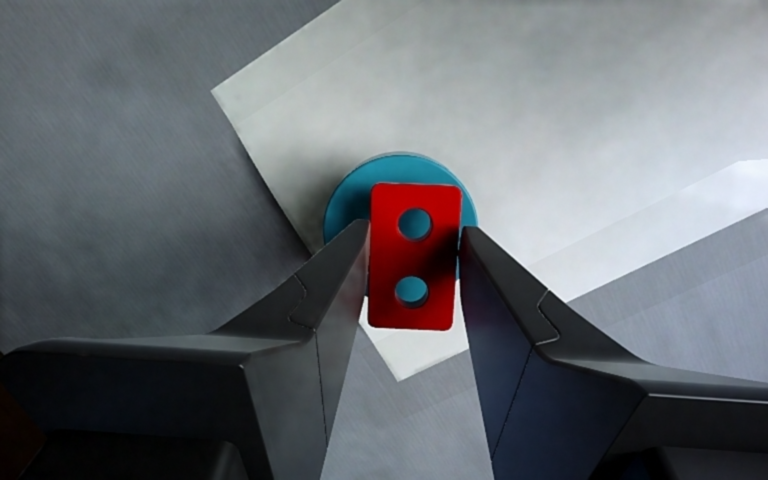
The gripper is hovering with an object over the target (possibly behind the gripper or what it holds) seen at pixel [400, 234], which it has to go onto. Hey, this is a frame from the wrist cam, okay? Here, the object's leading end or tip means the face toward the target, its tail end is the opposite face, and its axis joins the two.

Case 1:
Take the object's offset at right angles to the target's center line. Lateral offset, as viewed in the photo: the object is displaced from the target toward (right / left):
Right
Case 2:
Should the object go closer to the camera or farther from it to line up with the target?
Closer
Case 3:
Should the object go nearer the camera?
Yes
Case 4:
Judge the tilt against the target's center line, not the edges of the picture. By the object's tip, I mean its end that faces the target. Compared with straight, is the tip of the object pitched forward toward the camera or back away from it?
The tip is pitched back away from the camera.
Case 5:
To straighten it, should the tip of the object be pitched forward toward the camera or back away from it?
The tip should be pitched forward toward the camera.
